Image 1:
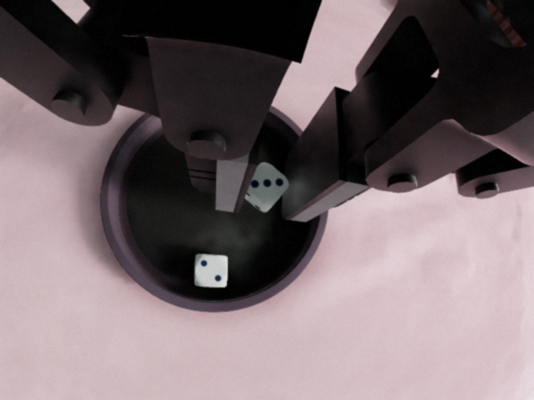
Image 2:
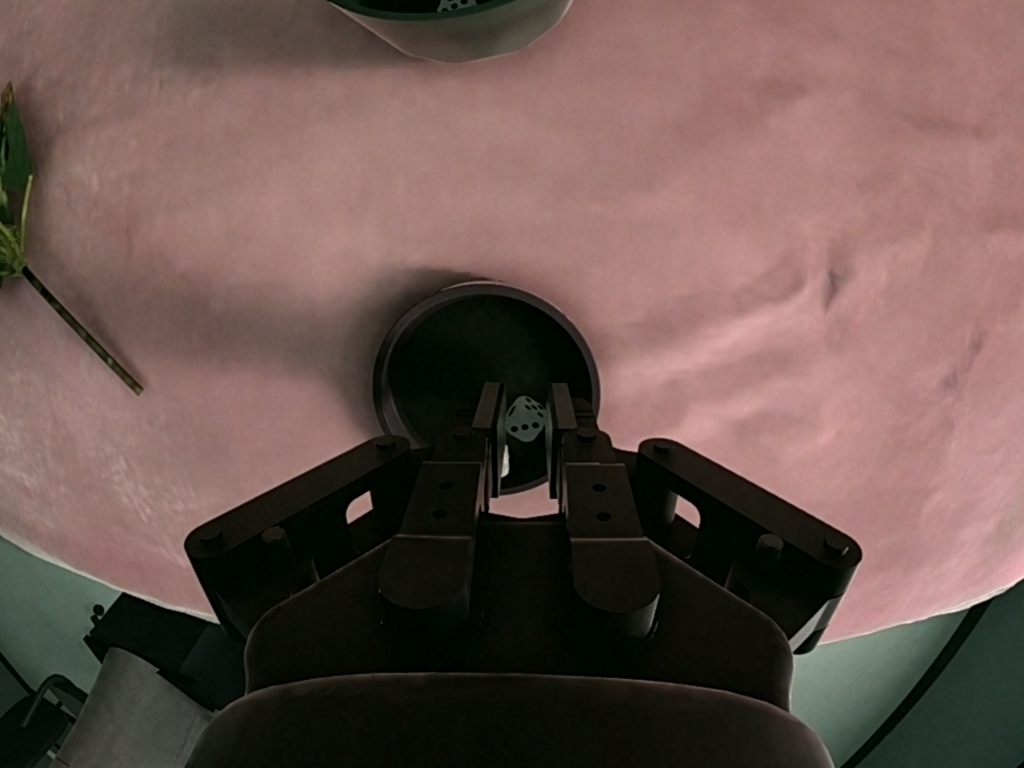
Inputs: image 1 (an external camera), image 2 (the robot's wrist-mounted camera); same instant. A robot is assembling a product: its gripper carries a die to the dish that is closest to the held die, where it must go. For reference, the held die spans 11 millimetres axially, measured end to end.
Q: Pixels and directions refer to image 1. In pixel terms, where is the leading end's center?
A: [261, 191]
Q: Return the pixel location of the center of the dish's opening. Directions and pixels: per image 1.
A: [214, 186]
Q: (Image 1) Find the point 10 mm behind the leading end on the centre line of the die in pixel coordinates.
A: [266, 183]
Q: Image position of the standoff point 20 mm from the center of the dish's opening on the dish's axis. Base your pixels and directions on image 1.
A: [215, 163]
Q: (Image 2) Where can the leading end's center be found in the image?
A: [525, 411]
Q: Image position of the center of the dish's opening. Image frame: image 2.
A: [484, 400]
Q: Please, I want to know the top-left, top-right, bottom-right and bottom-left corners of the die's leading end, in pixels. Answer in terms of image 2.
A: [521, 391], [547, 407], [530, 429], [504, 414]
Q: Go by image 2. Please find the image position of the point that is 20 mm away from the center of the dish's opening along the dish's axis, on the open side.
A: [477, 425]
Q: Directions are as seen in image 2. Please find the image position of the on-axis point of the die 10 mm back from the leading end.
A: [525, 426]
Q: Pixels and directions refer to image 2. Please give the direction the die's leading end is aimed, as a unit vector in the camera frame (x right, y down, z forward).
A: [0.05, -0.44, 0.90]
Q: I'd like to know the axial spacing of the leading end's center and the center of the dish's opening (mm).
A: 6 mm
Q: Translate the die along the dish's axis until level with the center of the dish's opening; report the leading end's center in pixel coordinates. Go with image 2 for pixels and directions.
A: [526, 403]
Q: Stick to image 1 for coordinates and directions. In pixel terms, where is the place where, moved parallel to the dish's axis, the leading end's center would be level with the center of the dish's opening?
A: [257, 196]
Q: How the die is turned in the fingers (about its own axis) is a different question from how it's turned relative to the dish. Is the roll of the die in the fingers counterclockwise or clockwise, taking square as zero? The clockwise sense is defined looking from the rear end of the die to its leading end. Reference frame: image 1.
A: Clockwise
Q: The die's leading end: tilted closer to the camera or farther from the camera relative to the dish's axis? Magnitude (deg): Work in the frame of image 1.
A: Farther, 4.8°
